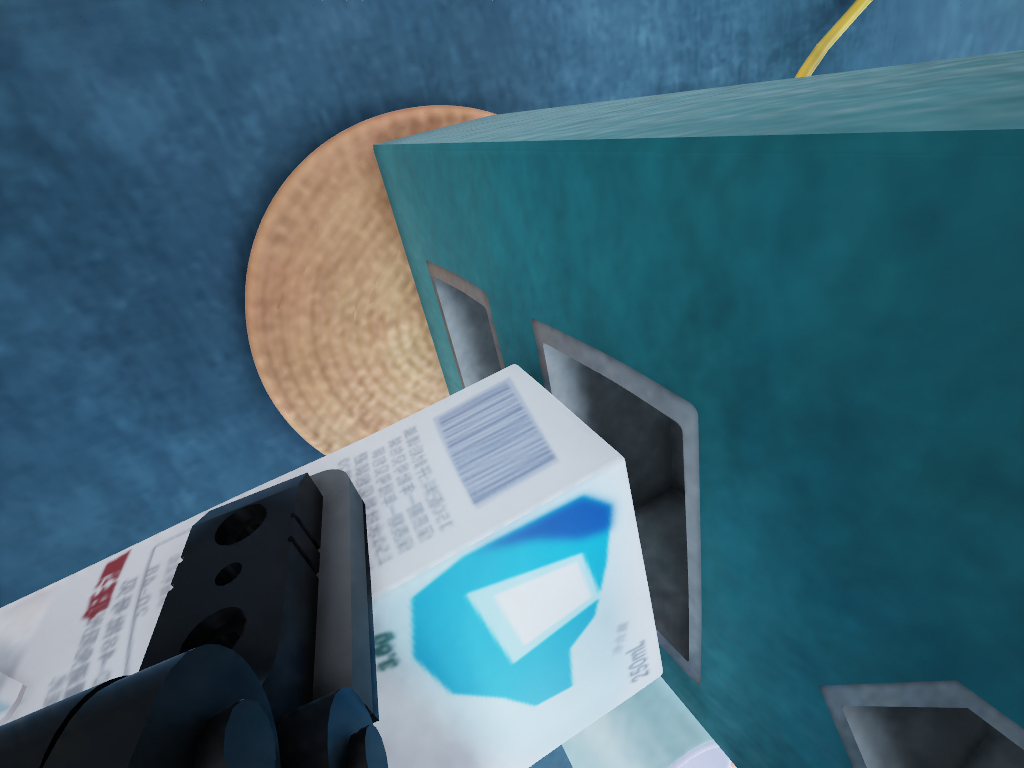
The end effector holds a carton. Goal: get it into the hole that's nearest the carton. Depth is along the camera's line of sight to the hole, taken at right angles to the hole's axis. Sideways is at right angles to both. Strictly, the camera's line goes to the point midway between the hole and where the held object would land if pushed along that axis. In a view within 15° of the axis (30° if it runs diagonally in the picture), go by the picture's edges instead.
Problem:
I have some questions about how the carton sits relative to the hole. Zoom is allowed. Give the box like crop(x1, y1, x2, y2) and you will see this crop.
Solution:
crop(240, 200, 720, 680)
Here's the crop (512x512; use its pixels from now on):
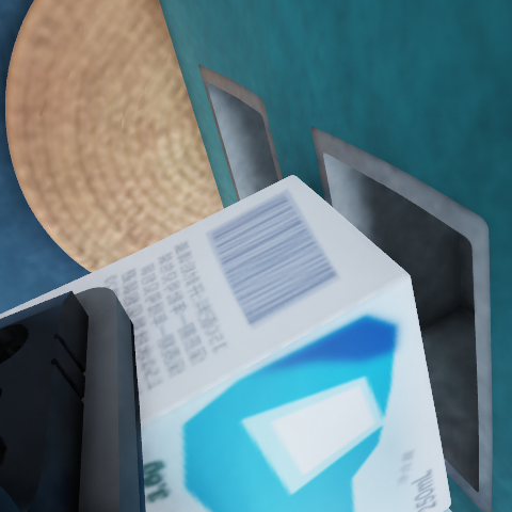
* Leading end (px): (374, 339)
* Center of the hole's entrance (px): (401, 323)
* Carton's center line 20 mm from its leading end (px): (287, 389)
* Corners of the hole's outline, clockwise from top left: (321, 148), (475, 239), (479, 498), (362, 367)
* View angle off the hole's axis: 67.3 degrees
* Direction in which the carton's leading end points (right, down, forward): [0.88, -0.42, 0.24]
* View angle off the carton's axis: 75.4 degrees
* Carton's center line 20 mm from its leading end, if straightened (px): (288, 389)
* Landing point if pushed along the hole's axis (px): (397, 325)
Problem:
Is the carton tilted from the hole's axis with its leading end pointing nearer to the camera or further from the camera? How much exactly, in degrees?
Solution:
5.0 degrees nearer
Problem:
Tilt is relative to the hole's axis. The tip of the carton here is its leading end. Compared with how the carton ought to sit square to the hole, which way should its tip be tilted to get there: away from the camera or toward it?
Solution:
Away from the camera
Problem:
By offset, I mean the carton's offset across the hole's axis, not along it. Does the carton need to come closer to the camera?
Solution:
Yes.
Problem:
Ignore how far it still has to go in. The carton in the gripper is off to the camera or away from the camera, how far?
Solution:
Away from the camera, 2.3 mm.
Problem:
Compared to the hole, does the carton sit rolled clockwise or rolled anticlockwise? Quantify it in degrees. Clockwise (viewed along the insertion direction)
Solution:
0.2 degrees anticlockwise
